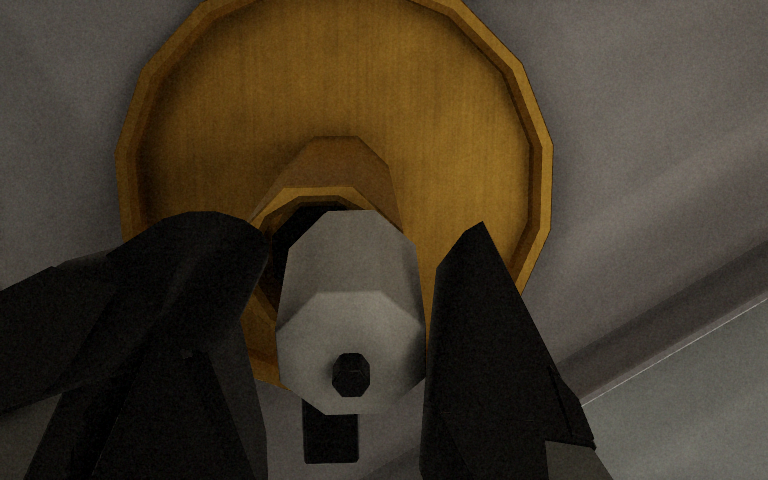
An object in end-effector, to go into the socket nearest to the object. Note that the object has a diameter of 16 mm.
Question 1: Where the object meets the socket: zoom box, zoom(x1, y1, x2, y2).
zoom(140, 90, 530, 480)
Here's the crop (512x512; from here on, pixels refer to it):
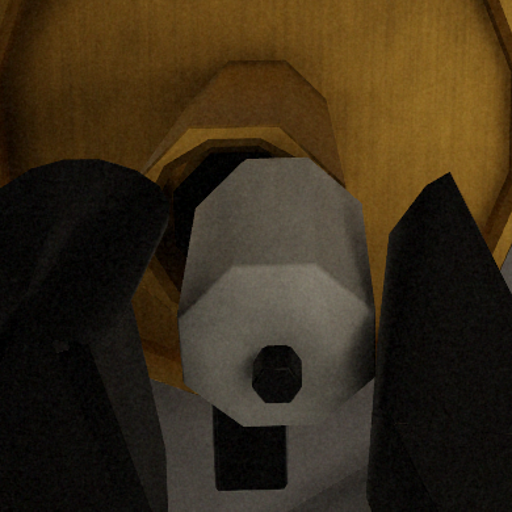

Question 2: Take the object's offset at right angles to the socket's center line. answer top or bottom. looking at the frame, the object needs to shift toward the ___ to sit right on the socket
bottom

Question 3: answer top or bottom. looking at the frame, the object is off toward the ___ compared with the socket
top

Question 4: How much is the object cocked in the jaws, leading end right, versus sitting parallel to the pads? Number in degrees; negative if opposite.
-0.7

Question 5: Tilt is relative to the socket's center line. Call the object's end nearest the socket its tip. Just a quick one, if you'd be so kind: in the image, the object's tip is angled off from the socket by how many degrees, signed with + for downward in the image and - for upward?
-14.2°
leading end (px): (280, 220)
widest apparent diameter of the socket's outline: 183 px
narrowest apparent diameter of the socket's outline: 174 px
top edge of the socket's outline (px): (236, 141)
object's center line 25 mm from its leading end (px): (277, 371)
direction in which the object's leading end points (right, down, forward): [-0.02, -0.46, 0.89]
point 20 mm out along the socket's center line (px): (225, 291)
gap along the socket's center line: 5.3 mm
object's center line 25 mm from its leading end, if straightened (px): (276, 300)
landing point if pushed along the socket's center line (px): (280, 208)
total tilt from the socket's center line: 14.2 deg
